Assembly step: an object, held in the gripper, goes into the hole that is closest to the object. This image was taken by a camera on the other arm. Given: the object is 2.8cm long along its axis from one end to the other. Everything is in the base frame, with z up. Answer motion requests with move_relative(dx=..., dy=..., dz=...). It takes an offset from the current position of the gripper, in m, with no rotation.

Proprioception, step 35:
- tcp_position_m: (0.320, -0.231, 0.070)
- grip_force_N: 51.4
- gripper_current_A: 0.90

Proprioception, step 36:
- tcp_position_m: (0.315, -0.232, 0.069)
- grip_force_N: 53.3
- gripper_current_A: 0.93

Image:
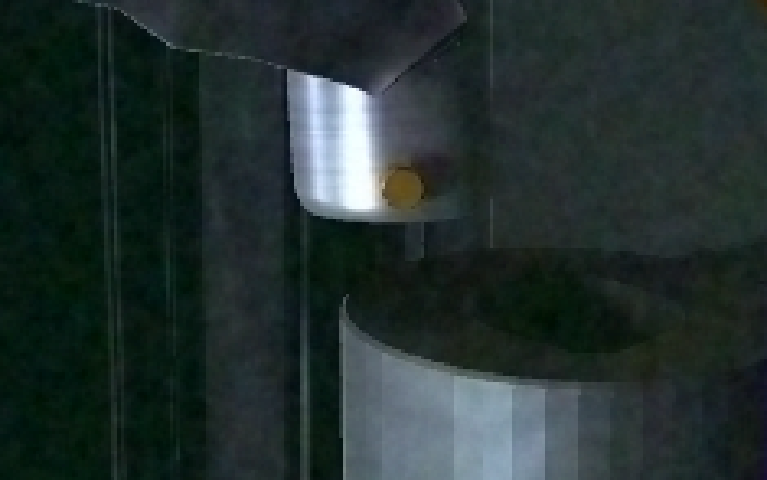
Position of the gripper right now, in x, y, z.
(0.315, -0.232, 0.069)
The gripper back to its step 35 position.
move_relative(dx=0.005, dy=0.001, dz=0.001)
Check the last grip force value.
53.3 N
